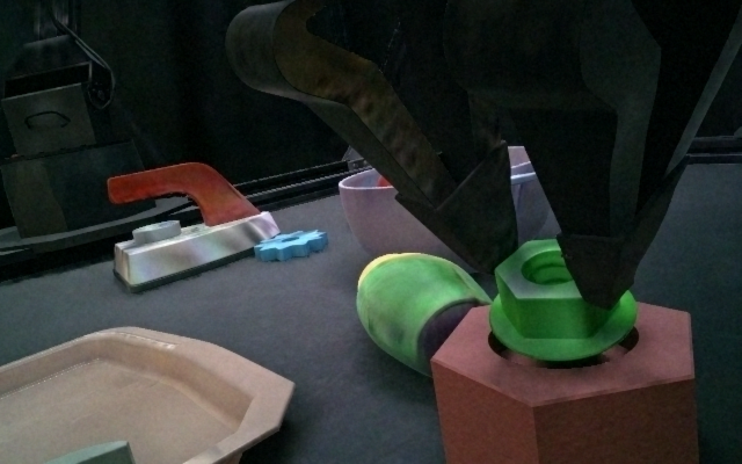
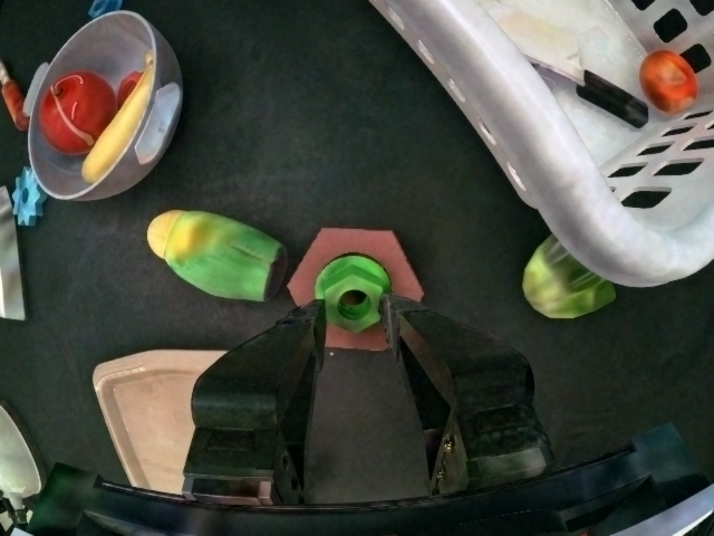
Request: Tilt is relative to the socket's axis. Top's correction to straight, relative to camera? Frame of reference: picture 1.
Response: 17.2° away from the camera.

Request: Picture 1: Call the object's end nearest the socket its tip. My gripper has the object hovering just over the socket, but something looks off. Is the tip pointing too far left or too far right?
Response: Too far right.

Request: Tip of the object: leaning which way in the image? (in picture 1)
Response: Right
